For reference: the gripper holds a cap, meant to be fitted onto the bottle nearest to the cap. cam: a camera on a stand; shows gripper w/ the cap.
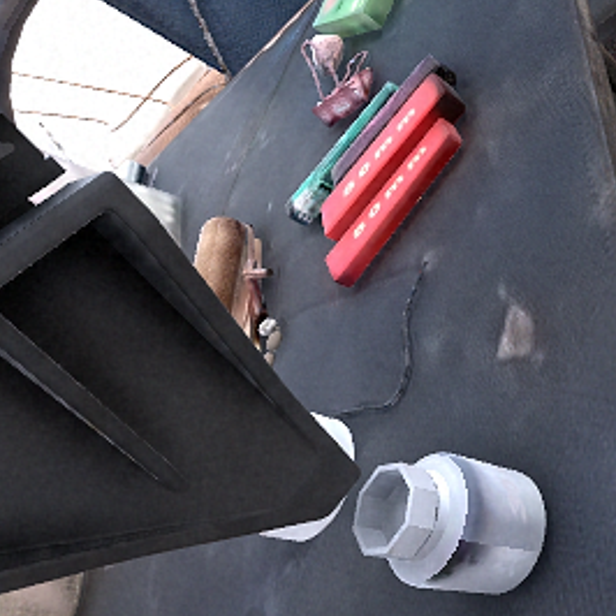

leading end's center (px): [321, 479]
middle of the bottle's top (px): [382, 507]
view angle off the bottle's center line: 54°

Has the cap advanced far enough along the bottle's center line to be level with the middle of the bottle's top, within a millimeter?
no
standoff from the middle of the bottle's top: 13.3 mm
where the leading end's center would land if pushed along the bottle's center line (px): [368, 490]
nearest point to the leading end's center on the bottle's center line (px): [333, 498]

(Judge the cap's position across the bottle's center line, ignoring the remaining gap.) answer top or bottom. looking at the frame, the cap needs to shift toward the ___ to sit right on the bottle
bottom

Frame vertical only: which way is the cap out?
Toward the top

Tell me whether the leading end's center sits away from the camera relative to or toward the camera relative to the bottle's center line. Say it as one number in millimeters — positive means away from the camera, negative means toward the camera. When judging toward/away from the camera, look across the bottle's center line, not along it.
7.2

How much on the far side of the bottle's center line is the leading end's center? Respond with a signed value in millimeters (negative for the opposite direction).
7.2
